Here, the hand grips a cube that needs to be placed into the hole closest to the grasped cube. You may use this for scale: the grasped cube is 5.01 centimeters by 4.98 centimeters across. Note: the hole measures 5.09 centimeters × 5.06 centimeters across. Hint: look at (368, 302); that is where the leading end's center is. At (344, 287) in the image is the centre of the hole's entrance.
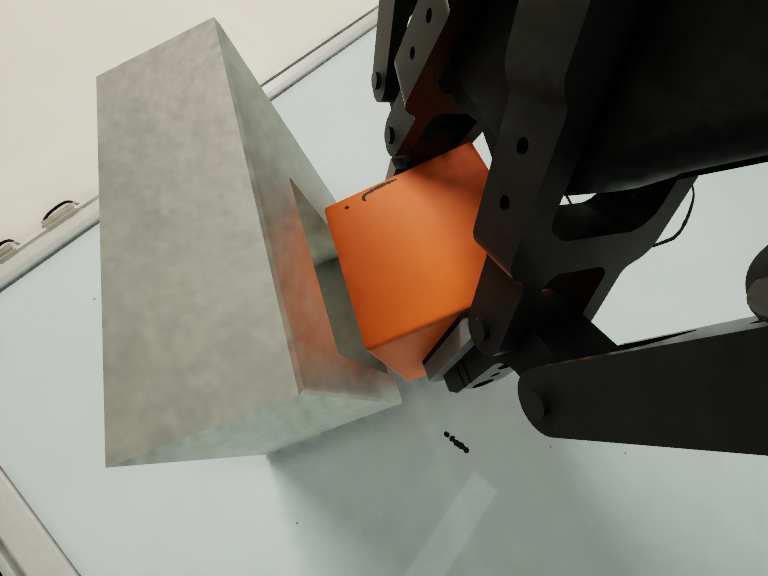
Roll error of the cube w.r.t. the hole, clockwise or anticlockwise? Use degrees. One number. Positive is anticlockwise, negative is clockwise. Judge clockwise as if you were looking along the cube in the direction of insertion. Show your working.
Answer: Across its leading end, its midline runs from (350, 246) to (390, 370)
Matched to the hole, that would run from (347, 243) to (392, 371)
So it's rolled about 6° clockwise
Answer: -6
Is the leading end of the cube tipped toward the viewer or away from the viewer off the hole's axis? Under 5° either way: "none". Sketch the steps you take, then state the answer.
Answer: If it were straight, the cube would be seen about 81° from end-on
It's seen about 80° from end-on
Its back end leans 81 - 80 = 1° toward the viewer, so its leading end points away from the viewer
Answer: none
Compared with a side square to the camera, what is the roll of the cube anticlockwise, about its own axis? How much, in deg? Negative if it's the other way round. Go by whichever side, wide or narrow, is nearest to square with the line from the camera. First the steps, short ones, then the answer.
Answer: Across its leading end, its midline runs from (350, 246) to (390, 370)
Square to the camera, that would run from (340, 236) to (396, 369)
So it's rolled about 27° clockwise
Answer: -27
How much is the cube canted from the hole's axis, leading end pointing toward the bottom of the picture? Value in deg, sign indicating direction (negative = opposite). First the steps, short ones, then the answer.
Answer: Leading end at (368, 302)
30 mm back along its center line: (449, 268)
If it were straight, that would be at (450, 270)
The difference has a component of 1.7 px toward the top of the picture
At about 2.97 px/mm, that's 1.7 / 2.97 = 0.6 mm
Its back end leans asin(0.6 / 30) = 1° that way, so its leading end points toward the bottom of the picture
Answer: +1
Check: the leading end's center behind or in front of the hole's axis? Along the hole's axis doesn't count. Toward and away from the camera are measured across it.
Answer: Behind
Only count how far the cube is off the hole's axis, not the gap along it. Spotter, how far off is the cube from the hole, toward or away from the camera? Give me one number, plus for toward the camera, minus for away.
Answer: -14.3 mm
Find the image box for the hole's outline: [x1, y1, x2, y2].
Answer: [288, 175, 388, 374]
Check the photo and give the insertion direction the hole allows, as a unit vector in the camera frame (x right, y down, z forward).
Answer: [-0.92, 0.37, 0.10]
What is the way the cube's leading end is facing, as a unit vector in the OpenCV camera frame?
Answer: [-0.92, 0.39, 0.11]
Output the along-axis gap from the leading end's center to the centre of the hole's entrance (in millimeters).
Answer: 2.8 mm
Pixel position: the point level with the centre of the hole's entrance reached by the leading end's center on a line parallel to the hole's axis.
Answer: (360, 305)
